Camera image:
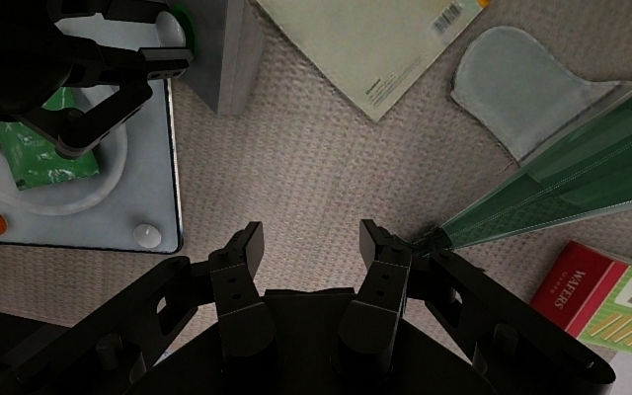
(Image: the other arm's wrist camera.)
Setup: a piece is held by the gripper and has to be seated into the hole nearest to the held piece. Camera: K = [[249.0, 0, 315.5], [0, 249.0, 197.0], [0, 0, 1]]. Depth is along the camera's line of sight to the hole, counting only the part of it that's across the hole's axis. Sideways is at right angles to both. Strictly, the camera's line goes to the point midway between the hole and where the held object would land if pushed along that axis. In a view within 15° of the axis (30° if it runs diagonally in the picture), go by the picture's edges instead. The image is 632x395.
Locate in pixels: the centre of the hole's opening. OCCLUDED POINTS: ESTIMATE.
[183, 34]

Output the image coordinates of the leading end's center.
[177, 36]

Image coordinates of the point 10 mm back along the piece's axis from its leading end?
[164, 35]

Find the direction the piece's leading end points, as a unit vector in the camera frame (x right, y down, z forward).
[0.50, -0.44, 0.75]

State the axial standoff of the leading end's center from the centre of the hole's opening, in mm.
4 mm

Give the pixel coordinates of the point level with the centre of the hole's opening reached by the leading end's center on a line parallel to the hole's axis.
[182, 36]

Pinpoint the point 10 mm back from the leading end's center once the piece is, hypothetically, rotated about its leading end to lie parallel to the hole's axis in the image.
[163, 35]

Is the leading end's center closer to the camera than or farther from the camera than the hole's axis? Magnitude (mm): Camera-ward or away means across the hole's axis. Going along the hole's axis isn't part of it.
Farther, 2 mm

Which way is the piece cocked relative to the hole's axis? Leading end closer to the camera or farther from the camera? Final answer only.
Farther

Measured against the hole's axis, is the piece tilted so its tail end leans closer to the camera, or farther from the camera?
Closer
